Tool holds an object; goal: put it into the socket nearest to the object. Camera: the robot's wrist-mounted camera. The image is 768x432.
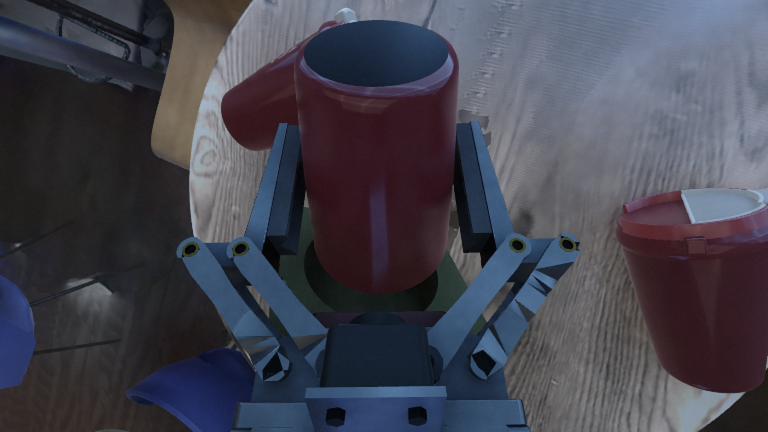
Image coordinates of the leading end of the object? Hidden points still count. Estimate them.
(380, 232)
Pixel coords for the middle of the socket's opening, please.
(373, 264)
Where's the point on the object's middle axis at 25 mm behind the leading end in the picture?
(380, 206)
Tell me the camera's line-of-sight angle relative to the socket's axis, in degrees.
45
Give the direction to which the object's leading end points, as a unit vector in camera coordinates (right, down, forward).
[0.01, 0.63, 0.78]
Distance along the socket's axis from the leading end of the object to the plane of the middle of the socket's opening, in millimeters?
21 mm
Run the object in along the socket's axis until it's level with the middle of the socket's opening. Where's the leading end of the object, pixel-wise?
(373, 256)
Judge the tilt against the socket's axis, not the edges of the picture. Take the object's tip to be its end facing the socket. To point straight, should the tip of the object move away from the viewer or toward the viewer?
toward
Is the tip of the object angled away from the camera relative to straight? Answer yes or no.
yes
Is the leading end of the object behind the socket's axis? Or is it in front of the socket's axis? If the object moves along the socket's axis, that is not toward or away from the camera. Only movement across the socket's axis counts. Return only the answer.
Behind
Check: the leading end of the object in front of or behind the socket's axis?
Behind
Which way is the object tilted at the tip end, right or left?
Right
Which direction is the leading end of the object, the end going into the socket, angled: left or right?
right
